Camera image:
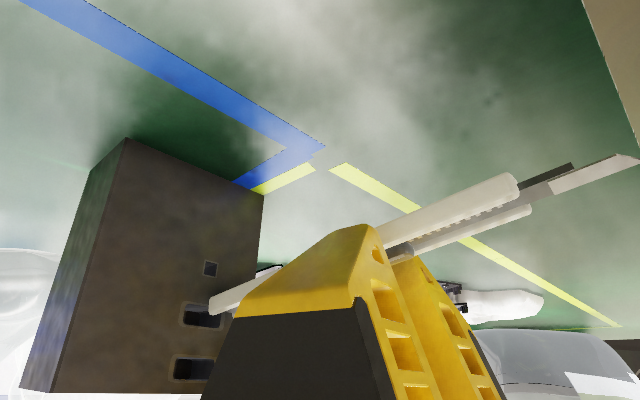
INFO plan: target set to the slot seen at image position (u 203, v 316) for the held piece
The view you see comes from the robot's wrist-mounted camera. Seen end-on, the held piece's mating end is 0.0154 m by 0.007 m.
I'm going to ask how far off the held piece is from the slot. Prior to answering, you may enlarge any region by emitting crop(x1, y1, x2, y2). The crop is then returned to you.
crop(160, 250, 290, 380)
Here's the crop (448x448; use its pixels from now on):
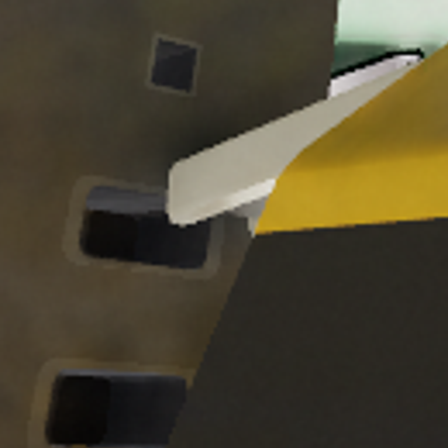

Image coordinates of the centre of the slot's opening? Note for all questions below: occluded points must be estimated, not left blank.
(148, 228)

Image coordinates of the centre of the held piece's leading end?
(217, 205)

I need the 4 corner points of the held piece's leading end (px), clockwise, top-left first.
(164, 163), (268, 186), (267, 245), (160, 224)

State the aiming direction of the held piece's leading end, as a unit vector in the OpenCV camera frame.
[-0.77, 0.39, 0.50]

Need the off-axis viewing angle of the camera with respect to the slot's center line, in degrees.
30

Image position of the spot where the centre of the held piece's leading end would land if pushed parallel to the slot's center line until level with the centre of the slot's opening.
(207, 206)

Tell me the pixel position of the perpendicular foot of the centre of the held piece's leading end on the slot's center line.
(158, 227)

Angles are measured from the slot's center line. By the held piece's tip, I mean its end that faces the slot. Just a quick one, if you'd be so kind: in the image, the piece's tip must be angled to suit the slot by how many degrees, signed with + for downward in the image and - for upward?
-8°

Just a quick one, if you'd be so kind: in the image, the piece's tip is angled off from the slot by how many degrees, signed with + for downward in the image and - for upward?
+8°

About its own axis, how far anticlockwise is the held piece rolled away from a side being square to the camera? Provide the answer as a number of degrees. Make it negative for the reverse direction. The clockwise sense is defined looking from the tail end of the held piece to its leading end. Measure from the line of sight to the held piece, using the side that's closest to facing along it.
-26

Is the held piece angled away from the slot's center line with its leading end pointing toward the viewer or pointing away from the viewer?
toward

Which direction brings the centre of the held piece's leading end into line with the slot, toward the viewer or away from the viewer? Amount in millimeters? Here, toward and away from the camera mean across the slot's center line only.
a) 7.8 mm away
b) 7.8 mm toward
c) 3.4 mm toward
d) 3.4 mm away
b
